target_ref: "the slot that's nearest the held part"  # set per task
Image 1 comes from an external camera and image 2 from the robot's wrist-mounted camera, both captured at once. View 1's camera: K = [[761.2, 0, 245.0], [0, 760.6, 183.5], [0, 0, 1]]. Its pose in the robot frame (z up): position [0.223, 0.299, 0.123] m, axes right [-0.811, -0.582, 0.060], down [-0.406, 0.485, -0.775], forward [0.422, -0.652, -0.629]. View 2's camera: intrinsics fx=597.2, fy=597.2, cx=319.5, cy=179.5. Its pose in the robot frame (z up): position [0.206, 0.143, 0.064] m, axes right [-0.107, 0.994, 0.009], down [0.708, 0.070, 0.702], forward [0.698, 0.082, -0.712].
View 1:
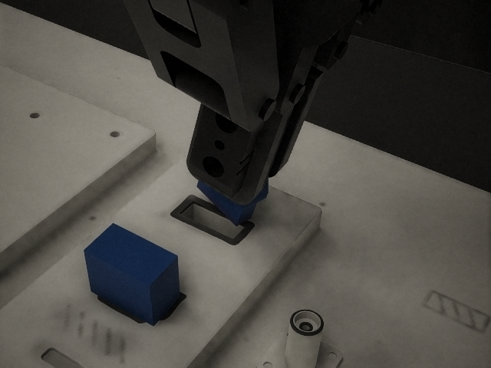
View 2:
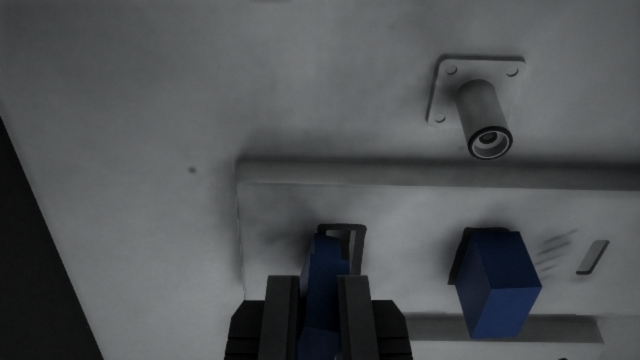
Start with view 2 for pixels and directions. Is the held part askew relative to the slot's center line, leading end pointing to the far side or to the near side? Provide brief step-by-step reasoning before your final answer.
Leading end at (317, 264)
20 mm back along its center line: (317, 323)
If it were straight, that would be at (317, 336)
The difference has a component of 11.1 px to the near side
At about 2.43 px/mm, that's 11.1 / 2.43 = 4.6 mm
Its tail end leans asin(4.6 / 20) = 13° that way, so its leading end points to the far side
Answer: Far side
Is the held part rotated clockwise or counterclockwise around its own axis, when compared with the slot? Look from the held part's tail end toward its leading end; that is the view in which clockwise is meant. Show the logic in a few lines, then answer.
Across its leading end, its midline runs from (304, 261) to (329, 266)
Matched to the slot, that would run from (304, 264) to (329, 264)
So it's rolled about 13° clockwise
Answer: Clockwise
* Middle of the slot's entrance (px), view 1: (212, 219)
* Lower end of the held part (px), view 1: (223, 202)
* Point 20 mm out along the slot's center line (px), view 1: (214, 166)
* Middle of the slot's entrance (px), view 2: (339, 255)
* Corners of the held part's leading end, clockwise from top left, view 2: (314, 232), (339, 238), (319, 293), (295, 289)
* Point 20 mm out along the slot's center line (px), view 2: (341, 325)
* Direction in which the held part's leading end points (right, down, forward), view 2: [-0.01, -0.52, 0.85]
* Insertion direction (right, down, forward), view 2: [-0.01, -0.70, 0.71]
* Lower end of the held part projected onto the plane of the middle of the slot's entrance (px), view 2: (316, 254)
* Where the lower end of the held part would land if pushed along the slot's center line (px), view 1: (223, 209)
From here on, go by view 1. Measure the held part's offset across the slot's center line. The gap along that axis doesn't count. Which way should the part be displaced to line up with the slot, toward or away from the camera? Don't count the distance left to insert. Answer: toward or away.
toward
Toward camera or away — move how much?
4.7 mm toward the camera.
